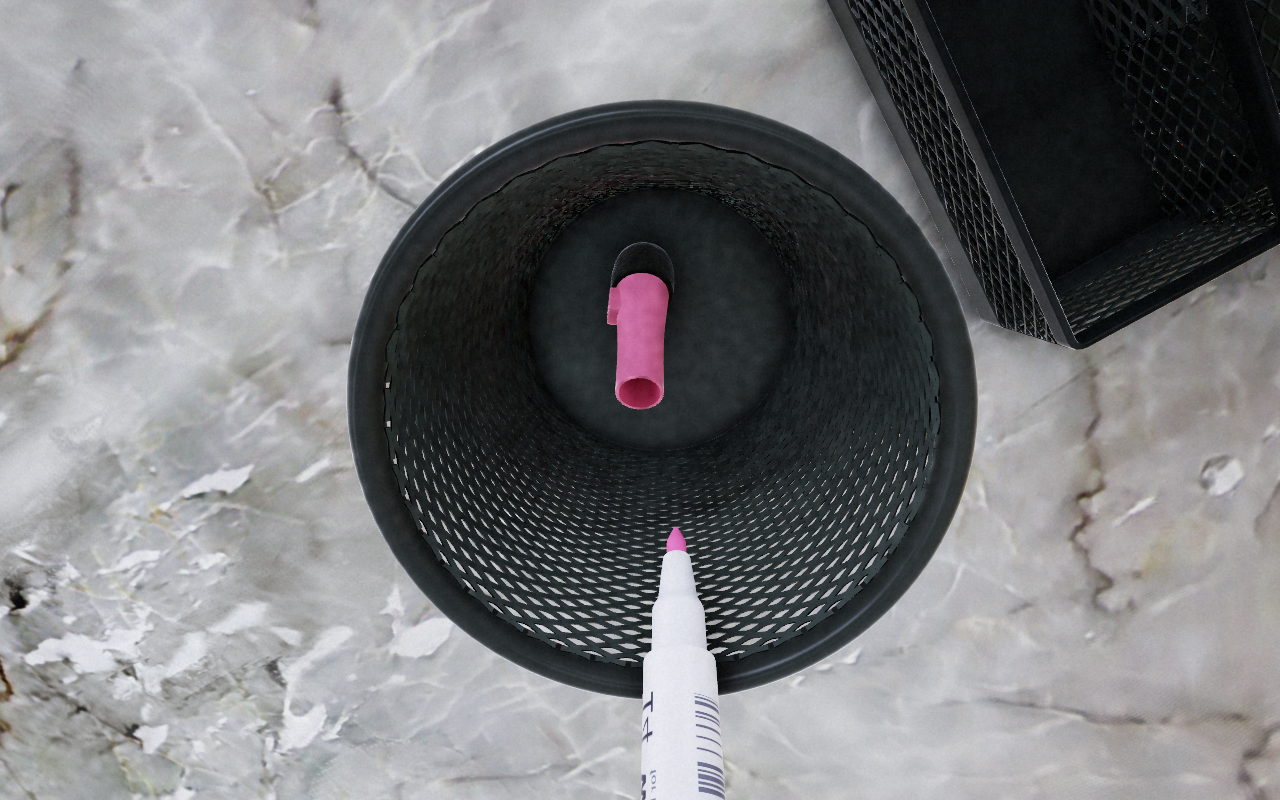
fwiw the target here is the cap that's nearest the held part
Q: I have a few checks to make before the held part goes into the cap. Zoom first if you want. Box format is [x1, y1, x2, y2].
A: [380, 260, 890, 770]
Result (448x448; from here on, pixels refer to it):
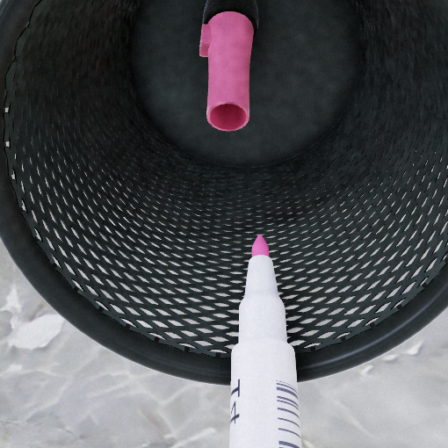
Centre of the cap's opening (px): (228, 116)
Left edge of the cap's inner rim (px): (209, 117)
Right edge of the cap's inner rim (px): (246, 116)
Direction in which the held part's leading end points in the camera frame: [0.02, -0.66, 0.75]
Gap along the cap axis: 34.2 mm
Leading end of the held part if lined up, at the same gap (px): (225, 235)
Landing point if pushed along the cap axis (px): (256, 116)

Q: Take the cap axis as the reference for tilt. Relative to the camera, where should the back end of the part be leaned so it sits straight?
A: Away from the camera

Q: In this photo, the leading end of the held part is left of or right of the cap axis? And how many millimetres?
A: Right, 7.1 mm

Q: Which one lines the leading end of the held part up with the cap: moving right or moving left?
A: Left
